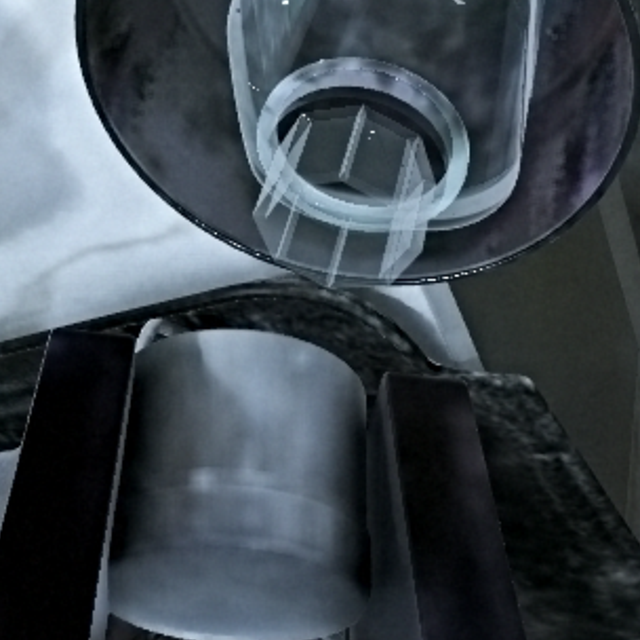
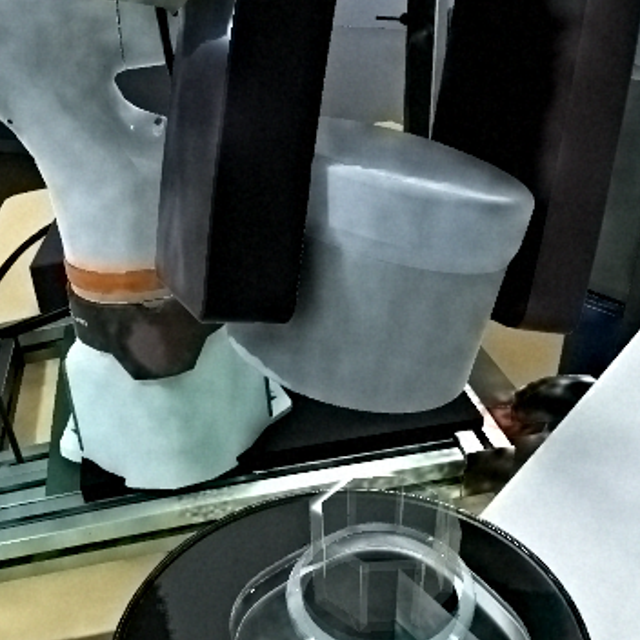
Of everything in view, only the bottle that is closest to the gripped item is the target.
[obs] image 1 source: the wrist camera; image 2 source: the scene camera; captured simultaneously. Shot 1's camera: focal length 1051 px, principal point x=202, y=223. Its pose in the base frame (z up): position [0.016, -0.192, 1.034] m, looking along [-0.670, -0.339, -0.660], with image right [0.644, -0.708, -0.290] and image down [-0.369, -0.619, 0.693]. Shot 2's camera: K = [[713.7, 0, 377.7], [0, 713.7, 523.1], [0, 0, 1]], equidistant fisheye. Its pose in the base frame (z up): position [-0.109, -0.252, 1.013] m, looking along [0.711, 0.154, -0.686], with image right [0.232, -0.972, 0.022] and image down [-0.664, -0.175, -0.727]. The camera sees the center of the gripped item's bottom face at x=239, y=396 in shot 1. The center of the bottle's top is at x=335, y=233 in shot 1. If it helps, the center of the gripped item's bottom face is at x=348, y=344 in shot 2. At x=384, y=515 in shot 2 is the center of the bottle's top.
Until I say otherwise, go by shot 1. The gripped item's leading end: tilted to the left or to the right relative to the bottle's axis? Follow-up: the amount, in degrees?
13 degrees left
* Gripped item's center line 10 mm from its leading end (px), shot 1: x=234, y=498
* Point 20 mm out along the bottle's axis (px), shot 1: x=291, y=383
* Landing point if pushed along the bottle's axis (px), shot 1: x=297, y=221
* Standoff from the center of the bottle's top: 23.1 mm
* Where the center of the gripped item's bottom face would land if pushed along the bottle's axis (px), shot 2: x=349, y=524
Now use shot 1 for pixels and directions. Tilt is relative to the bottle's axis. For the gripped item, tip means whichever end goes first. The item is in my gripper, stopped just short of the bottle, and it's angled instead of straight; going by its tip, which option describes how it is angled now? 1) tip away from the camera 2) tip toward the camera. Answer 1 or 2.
2
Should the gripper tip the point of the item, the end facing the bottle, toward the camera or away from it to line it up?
Away from it
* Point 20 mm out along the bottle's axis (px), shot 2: x=389, y=365
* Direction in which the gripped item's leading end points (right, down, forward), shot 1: [0.07, -0.78, 0.63]
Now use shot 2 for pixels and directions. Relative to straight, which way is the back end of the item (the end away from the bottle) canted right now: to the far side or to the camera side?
Far side
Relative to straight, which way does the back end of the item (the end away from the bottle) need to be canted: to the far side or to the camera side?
Camera side
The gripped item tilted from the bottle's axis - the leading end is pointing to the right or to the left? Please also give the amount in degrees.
14 degrees left
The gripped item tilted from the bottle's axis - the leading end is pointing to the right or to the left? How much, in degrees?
14 degrees left
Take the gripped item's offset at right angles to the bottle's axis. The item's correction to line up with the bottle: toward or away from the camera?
Away
